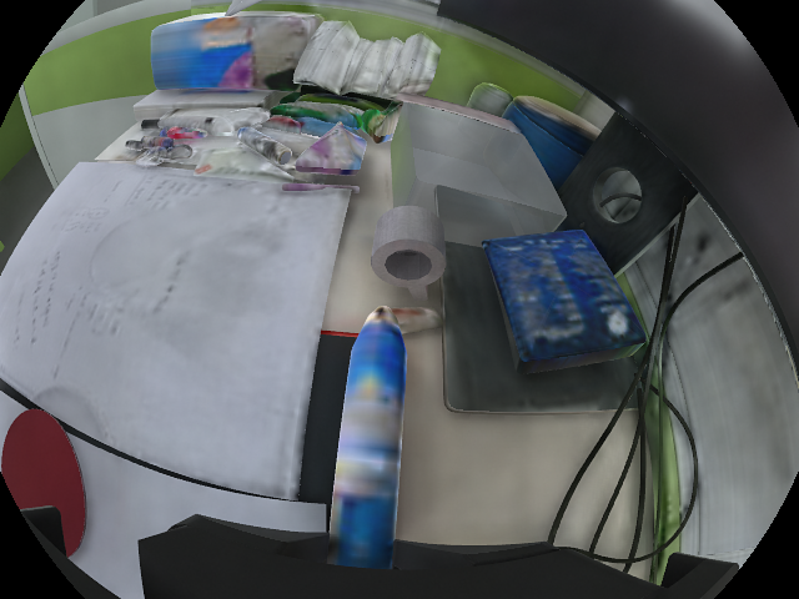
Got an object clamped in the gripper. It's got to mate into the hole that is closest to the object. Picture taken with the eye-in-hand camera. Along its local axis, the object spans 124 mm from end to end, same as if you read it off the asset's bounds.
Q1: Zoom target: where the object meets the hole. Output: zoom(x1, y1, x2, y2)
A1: zoom(260, 120, 640, 500)
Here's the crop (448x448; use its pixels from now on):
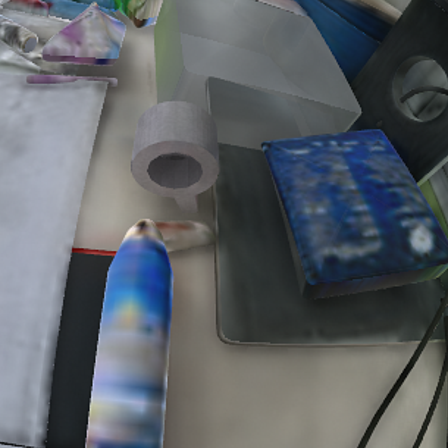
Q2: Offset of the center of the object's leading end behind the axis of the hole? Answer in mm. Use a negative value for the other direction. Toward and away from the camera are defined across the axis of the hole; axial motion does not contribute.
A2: -4.8
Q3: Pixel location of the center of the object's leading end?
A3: (146, 222)
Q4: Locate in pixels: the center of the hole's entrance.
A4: (174, 171)
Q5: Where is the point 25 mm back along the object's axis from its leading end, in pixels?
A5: (139, 281)
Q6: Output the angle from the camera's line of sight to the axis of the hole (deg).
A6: 49.5
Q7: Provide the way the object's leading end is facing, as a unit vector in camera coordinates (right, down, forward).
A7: [0.07, -0.83, 0.56]
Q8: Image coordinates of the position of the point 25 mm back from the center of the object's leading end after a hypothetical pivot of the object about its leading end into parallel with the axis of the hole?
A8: (141, 281)
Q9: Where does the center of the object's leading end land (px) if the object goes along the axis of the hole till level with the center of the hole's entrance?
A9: (151, 163)
